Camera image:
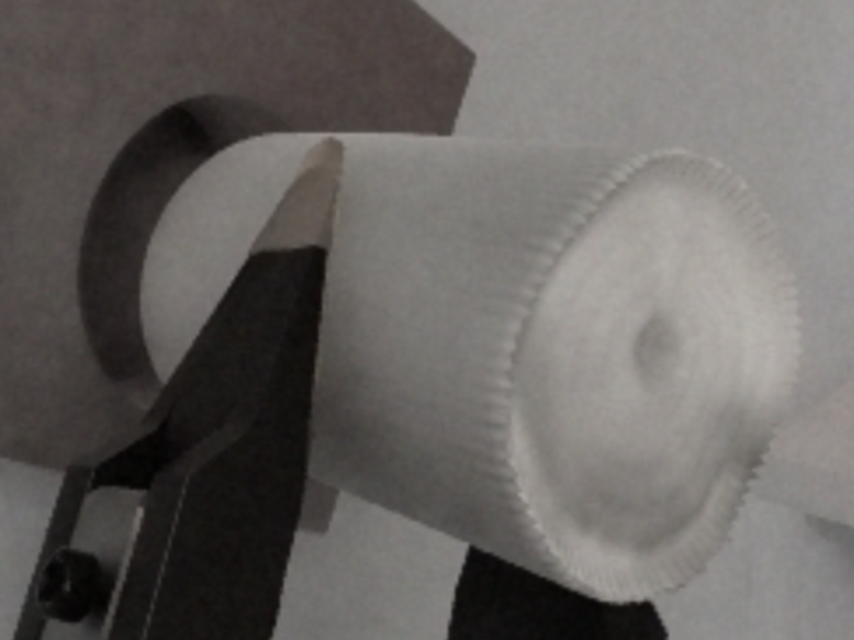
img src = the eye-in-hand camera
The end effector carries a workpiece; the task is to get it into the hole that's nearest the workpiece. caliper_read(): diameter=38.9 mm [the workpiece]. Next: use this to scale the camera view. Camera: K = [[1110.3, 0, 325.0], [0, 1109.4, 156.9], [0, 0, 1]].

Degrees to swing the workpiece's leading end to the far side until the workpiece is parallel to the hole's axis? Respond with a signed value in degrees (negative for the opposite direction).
-13
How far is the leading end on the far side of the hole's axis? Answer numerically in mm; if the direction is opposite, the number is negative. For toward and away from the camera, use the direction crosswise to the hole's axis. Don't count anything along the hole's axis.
5.8
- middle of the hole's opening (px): (213, 255)
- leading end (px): (269, 283)
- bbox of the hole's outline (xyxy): [78, 93, 324, 417]
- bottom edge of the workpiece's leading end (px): (236, 431)
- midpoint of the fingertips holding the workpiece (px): (457, 225)
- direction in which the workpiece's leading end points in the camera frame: [-0.56, -0.02, 0.83]
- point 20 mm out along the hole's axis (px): (328, 279)
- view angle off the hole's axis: 42°
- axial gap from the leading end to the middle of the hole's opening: 5.0 mm
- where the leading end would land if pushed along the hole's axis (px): (242, 277)
